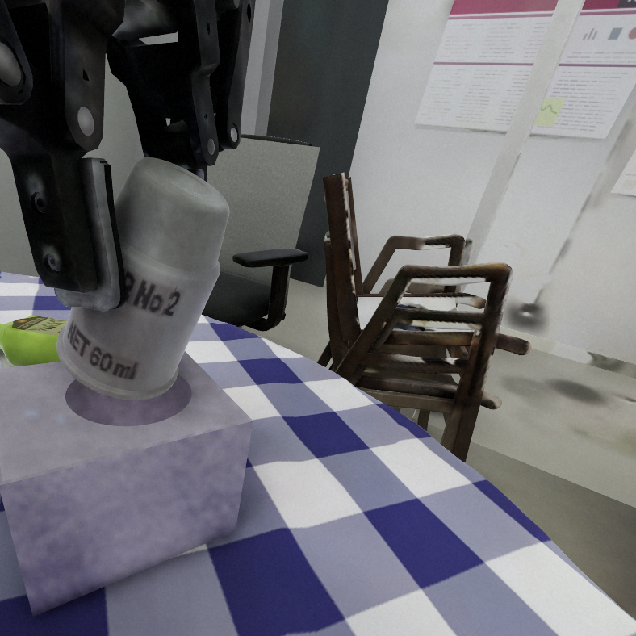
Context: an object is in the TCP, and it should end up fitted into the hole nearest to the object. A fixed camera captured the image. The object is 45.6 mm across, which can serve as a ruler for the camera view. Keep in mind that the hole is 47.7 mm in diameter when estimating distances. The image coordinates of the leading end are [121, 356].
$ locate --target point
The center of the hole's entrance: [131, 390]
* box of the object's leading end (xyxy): [56, 318, 176, 400]
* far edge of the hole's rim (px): [130, 363]
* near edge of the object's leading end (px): [116, 398]
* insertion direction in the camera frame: [-0.14, 0.86, 0.49]
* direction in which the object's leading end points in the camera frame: [-0.47, 0.67, 0.57]
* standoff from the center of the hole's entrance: 13 mm
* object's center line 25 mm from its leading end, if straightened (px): [118, 294]
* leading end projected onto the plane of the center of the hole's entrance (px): [122, 384]
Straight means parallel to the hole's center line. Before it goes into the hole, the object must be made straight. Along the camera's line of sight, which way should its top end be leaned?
Away from the camera
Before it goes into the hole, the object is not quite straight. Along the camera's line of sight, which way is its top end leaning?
Toward the camera
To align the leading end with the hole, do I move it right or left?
right
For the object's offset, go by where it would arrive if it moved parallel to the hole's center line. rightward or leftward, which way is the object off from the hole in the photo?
leftward
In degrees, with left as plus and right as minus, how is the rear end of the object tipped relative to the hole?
-16.7°
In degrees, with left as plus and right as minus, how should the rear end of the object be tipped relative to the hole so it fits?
+16.7°
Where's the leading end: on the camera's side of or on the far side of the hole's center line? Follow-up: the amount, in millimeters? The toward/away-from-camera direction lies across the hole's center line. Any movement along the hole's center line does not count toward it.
6 mm to the far side
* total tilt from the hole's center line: 22.8 deg
